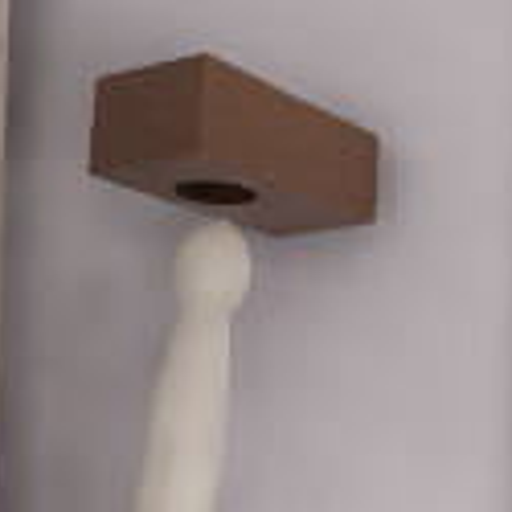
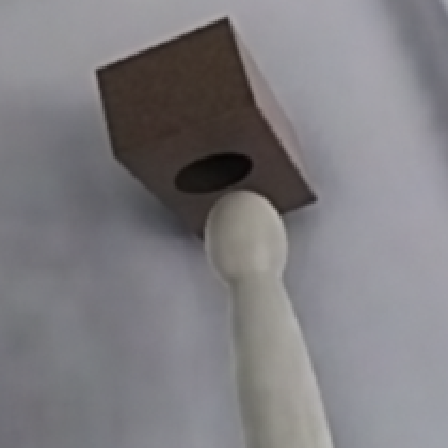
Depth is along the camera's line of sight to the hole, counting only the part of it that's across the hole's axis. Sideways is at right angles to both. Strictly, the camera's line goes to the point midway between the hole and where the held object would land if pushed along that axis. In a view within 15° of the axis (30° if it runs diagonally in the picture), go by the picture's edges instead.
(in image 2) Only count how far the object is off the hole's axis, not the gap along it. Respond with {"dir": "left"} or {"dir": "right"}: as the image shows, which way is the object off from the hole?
{"dir": "right"}
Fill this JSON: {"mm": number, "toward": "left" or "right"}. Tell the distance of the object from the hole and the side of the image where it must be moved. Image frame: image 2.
{"mm": 3.0, "toward": "left"}
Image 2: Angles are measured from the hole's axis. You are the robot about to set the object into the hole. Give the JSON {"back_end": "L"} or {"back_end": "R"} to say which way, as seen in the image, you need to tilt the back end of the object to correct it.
{"back_end": "R"}
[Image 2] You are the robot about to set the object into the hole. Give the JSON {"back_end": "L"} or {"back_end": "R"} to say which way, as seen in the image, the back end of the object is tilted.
{"back_end": "L"}
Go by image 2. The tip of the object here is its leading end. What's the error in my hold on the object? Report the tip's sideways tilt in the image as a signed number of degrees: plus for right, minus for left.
5°
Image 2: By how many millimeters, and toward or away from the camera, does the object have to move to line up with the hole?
3.1 mm away from the camera.
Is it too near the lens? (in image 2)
Yes
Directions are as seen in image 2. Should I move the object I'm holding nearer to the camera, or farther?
I should move it farther.
